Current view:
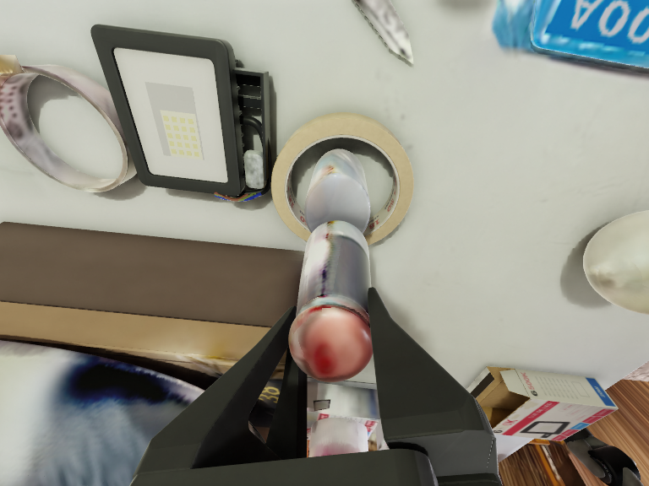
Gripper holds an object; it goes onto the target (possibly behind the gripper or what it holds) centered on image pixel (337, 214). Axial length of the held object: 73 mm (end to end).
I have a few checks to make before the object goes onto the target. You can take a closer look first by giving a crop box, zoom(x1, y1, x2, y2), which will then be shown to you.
zoom(230, 100, 560, 430)
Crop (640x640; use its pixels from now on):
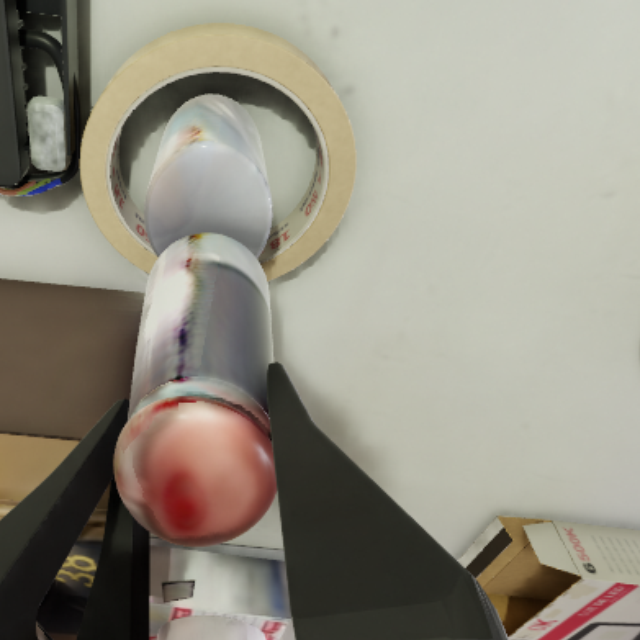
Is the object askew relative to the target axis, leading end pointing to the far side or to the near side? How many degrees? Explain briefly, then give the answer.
If it were straight, the object would be seen about 39° from end-on
It's seen about 35° from end-on
Its back end leans 39 - 35 = 4° to the near side, so its leading end points to the far side
=> Far side, 4°
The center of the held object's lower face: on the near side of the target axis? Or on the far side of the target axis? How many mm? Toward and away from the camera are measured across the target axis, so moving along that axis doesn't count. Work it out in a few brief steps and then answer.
Leading end at (207, 300), target at (207, 221)
Gap along the axis ≈ 5.7 mm
Pushed straight on, it lands at (207, 289)
Its miss has a component of 68.0 px to the far side
Scale that way ≈ 2.61 px/mm
Offset = 68.0 / 2.61 = 26.1 mm
=> Far side, 26.1 mm
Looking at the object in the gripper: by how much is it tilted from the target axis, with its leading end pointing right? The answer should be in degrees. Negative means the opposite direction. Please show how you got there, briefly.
Leading end at (207, 300)
50 mm back along its center line: (202, 419)
If it were straight, that would be at (202, 428)
The difference has a component of 1.1 px left
At about 4.1 px/mm, that's 1.1 / 4.1 = 0.3 mm
Its back end leans asin(0.3 / 50) = 0° that way
=> 0
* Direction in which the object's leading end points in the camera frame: [0.06, -0.54, 0.84]
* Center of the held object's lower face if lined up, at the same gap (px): (207, 231)
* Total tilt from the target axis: 4°
